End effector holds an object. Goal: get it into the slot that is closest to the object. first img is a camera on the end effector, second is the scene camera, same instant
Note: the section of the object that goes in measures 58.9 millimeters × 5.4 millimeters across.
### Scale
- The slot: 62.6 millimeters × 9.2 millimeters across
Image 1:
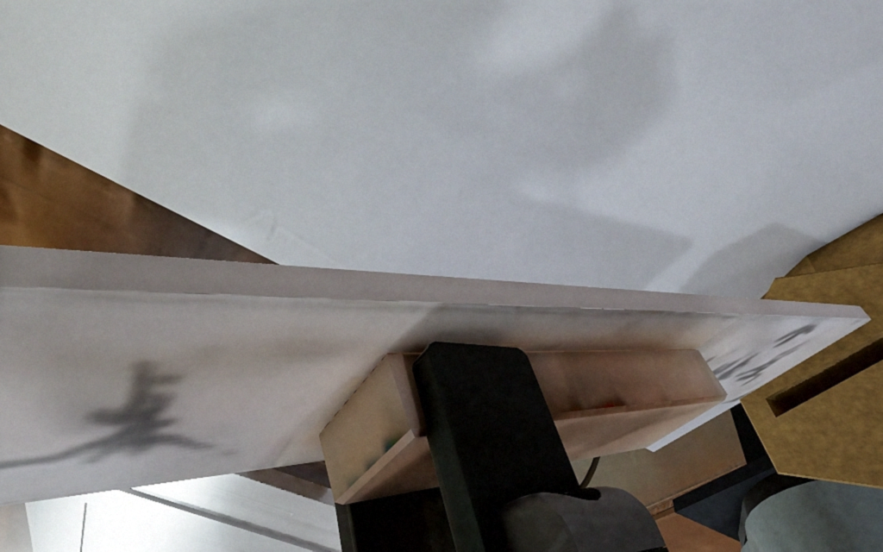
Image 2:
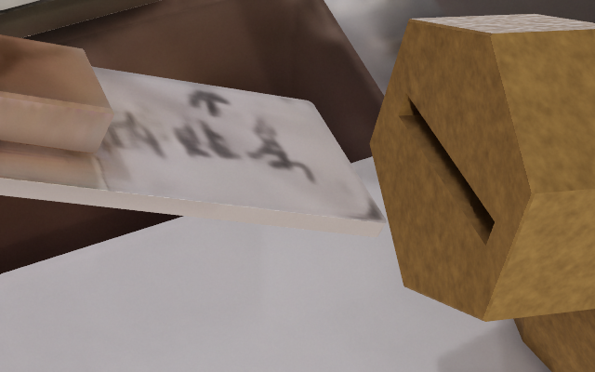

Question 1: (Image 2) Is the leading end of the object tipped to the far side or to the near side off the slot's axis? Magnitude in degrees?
7.6° to the far side
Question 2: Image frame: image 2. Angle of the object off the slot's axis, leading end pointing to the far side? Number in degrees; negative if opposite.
7.6
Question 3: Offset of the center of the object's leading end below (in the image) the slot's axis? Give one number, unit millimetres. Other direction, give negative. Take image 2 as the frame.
-1.9
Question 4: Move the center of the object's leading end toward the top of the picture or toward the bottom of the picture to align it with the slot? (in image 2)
down
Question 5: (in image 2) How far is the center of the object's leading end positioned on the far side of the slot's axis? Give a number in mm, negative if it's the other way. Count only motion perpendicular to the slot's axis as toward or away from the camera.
0.5
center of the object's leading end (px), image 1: (793, 358)
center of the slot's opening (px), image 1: (836, 371)
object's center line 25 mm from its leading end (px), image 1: (761, 359)
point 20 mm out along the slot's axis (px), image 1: (807, 363)
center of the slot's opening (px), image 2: (444, 166)
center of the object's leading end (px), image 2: (346, 167)
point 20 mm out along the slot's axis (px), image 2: (386, 171)
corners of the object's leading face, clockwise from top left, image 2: (313, 101), (388, 223), (380, 237), (306, 115)
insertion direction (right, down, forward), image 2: [0.90, -0.07, 0.43]
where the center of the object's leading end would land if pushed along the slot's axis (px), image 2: (443, 160)
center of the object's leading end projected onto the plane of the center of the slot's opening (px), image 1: (841, 371)
